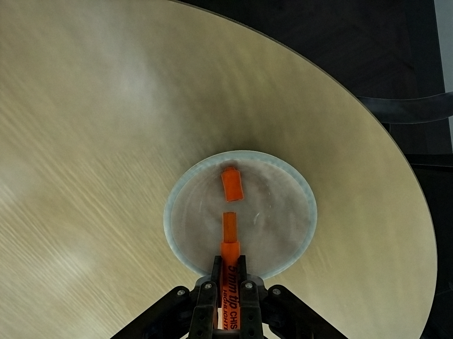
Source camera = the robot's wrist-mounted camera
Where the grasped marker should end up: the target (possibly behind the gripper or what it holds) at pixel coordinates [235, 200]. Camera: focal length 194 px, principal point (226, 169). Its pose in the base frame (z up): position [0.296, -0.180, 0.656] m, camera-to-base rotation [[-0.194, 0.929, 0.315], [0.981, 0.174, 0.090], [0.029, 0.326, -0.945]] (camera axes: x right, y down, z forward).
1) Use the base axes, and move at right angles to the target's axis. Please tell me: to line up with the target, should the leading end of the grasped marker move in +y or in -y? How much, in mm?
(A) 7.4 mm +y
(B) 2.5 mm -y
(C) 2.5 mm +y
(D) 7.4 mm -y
A
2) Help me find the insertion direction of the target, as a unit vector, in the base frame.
[-0.80, -0.32, -0.50]
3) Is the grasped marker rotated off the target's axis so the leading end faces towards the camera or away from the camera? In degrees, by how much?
0 deg
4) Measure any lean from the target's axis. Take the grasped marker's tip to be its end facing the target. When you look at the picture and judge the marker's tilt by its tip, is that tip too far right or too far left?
The tip is too far right.
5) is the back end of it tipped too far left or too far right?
left
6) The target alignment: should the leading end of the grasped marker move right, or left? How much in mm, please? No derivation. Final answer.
right, 7.9 mm
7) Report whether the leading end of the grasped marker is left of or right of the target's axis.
left
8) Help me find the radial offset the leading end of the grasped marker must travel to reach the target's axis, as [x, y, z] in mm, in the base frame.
[-2.6, 7.4, -0.5]
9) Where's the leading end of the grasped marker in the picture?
(229, 212)
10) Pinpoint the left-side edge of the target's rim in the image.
(227, 201)
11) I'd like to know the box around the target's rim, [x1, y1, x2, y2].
[227, 198, 242, 201]
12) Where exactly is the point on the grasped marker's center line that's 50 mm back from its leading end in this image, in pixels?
(230, 267)
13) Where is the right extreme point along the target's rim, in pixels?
(242, 199)
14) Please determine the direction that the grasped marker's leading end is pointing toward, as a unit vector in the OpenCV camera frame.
[-0.03, -0.98, 0.19]
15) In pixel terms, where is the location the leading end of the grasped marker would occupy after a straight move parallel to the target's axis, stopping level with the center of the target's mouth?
(227, 201)
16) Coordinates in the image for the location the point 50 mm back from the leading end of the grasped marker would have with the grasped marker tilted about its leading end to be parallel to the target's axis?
(238, 267)
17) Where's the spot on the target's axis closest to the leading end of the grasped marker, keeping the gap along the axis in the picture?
(237, 211)
